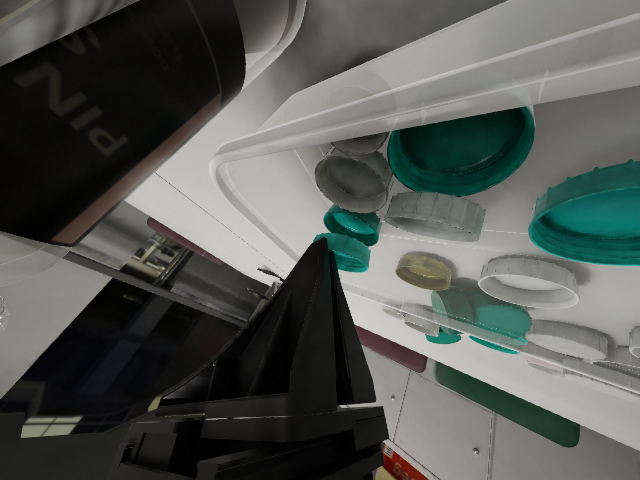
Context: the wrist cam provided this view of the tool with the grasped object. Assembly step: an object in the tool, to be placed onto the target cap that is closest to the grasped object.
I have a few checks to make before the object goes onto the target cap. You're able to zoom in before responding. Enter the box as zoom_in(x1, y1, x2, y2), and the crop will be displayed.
zoom_in(290, 170, 400, 280)
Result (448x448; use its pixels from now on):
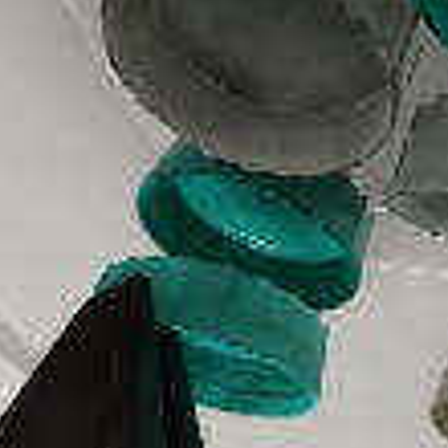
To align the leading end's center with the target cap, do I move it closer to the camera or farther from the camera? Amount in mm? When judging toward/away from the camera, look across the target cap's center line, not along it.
0.2 mm closer
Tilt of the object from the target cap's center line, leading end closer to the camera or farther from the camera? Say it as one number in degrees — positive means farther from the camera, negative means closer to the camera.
-2
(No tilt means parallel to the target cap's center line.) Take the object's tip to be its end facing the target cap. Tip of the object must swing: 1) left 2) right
2
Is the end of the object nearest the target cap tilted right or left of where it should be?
left
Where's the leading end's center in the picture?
(212, 307)
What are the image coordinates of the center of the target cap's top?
(242, 247)
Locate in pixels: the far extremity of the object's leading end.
(196, 341)
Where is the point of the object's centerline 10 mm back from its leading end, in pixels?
(197, 362)
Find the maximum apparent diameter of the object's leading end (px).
235
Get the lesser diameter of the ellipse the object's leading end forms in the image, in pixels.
84
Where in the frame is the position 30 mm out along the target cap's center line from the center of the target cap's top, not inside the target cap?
(170, 397)
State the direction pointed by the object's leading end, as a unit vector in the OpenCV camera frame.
[0.29, -0.89, 0.35]
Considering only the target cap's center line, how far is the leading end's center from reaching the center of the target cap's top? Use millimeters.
12.6 mm
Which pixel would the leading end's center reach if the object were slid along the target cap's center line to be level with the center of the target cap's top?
(241, 247)
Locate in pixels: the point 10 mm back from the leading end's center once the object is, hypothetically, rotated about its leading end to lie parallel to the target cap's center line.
(188, 358)
